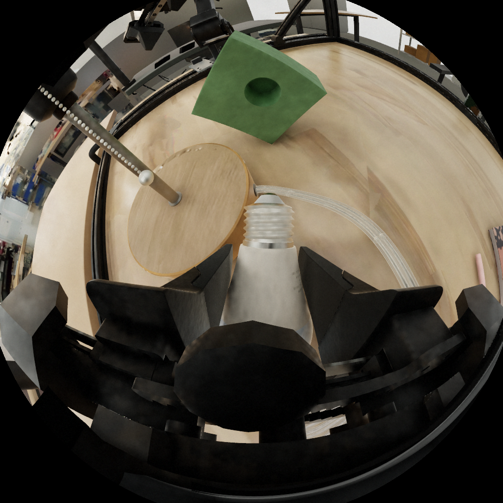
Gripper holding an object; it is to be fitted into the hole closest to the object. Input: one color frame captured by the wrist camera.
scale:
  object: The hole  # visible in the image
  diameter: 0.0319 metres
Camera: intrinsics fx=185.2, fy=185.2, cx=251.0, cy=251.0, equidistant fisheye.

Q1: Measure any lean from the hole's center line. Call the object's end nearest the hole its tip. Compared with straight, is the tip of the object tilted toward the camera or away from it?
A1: The tip is tilted 23° toward the camera.
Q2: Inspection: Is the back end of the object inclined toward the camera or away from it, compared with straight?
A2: The back end is inclined 23° away from the camera.
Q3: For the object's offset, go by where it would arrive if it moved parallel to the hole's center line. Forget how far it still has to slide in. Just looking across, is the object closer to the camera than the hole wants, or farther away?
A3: farther away
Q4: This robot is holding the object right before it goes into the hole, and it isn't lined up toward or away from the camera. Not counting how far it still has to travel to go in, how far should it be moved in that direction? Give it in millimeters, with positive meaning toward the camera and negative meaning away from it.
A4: +2.5 mm
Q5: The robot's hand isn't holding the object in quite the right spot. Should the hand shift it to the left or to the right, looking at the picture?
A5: It should shift it to the left.
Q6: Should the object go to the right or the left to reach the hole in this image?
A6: The left
